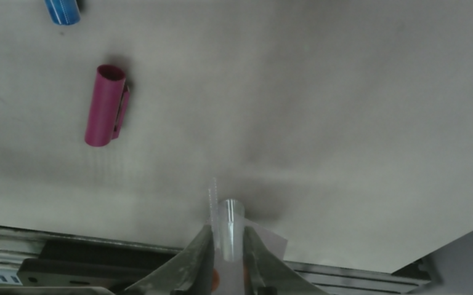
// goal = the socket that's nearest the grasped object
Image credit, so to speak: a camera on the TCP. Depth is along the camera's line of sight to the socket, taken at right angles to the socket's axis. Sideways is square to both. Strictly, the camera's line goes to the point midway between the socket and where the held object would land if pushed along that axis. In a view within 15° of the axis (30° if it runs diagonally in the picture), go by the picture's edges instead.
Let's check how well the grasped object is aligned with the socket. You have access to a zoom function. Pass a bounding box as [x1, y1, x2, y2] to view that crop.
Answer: [140, 135, 300, 295]
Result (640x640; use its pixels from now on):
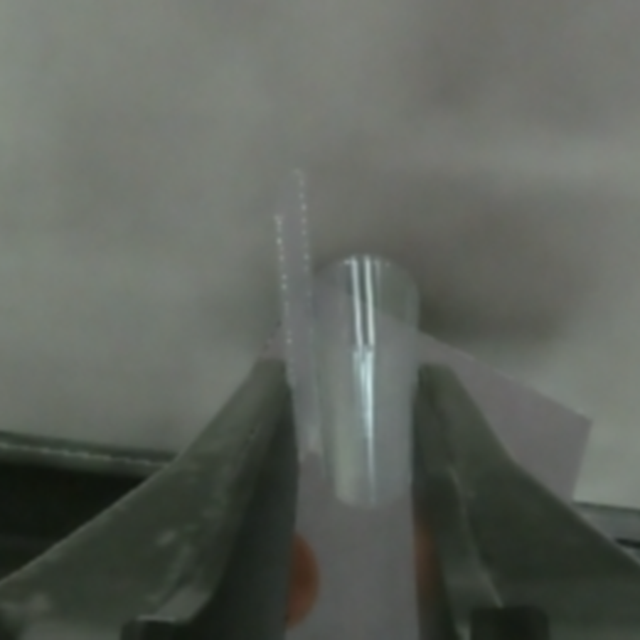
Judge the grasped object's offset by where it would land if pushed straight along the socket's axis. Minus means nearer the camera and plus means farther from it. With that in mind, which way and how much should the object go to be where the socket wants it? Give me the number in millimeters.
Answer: -7.4 mm
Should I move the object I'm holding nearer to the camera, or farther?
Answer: I should move it nearer.
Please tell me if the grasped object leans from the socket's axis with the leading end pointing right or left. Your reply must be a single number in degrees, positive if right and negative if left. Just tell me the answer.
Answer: +15
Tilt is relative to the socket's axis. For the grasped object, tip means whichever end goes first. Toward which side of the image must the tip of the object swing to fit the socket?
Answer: Left
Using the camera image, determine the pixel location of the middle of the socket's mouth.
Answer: [256, 570]
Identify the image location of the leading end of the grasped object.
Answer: [356, 458]
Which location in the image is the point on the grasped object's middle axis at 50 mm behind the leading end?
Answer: [345, 212]
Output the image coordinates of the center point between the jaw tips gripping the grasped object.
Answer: [354, 363]
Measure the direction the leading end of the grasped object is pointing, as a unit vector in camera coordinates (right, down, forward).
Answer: [0.00, 0.74, 0.68]
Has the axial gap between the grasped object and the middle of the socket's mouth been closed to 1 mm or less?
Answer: no
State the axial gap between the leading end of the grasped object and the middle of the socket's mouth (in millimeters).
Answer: 29.1 mm
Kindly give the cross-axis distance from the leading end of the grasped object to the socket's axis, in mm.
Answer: 8.8 mm
